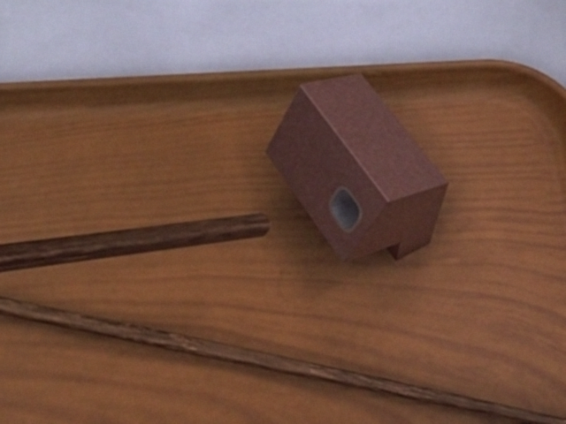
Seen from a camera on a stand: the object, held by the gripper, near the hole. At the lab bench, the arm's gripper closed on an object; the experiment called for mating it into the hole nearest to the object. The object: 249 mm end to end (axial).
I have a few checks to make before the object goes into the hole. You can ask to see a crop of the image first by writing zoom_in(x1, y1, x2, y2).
zoom_in(160, 120, 420, 380)
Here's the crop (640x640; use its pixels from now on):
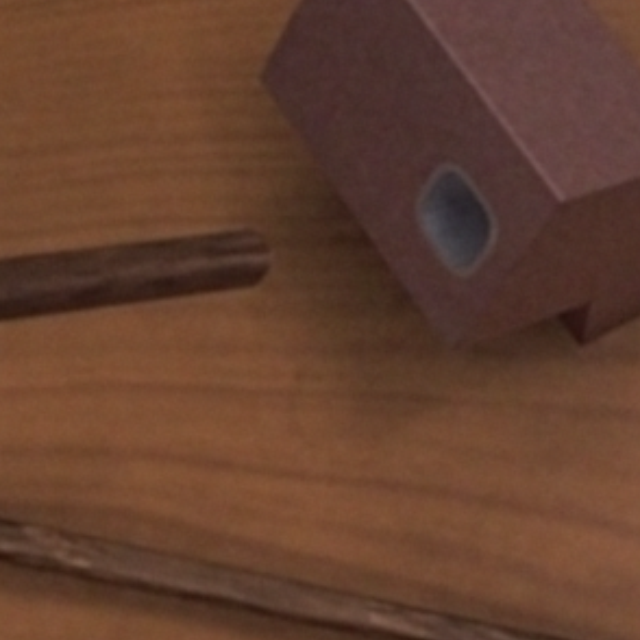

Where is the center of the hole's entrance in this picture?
[455, 220]

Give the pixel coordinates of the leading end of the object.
[257, 257]

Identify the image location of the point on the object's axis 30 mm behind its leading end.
[25, 287]

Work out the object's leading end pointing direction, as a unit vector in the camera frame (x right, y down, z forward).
[0.82, -0.10, 0.57]

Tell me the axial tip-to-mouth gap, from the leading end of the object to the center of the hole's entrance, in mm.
35.1 mm

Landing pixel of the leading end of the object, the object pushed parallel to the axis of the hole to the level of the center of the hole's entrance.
[474, 191]

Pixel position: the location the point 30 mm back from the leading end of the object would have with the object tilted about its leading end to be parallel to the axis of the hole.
[37, 324]

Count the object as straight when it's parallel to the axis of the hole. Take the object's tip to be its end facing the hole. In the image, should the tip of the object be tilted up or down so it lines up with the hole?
up

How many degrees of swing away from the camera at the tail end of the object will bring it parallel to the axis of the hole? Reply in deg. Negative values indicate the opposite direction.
-1

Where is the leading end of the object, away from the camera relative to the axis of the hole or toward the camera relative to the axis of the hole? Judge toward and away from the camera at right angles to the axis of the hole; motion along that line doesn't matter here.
Toward

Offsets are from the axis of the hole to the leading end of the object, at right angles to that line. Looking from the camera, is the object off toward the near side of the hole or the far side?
Near side

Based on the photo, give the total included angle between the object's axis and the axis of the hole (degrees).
8 degrees
